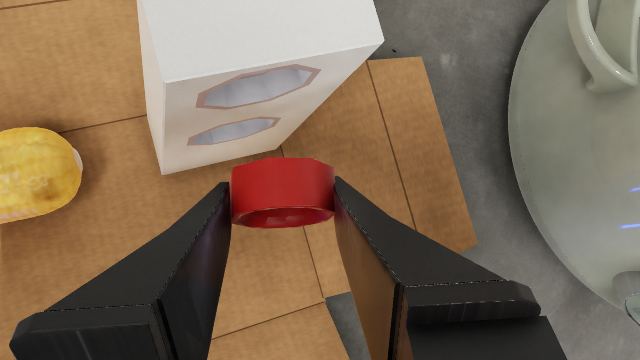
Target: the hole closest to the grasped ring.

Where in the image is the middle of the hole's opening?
(257, 88)
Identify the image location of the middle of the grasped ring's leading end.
(280, 172)
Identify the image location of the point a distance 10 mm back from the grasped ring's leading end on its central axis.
(282, 202)
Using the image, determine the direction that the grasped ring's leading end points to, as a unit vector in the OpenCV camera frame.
[-0.07, -0.96, 0.27]
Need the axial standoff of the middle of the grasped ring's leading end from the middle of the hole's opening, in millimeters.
27.8
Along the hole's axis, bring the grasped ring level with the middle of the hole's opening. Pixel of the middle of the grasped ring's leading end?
(258, 90)
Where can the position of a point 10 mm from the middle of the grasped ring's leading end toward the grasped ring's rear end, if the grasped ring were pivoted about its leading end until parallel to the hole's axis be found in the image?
(288, 202)
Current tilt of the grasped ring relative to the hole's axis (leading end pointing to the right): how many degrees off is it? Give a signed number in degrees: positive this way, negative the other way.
+12
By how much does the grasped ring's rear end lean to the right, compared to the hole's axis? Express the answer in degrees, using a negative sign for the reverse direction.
-12
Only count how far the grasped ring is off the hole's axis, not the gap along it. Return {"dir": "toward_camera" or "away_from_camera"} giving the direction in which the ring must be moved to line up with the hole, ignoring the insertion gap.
{"dir": "toward_camera"}
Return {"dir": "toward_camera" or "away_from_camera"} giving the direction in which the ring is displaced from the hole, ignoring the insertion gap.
{"dir": "away_from_camera"}
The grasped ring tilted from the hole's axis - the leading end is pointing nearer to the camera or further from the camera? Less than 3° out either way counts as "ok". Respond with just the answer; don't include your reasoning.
Further
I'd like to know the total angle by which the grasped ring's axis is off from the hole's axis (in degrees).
16
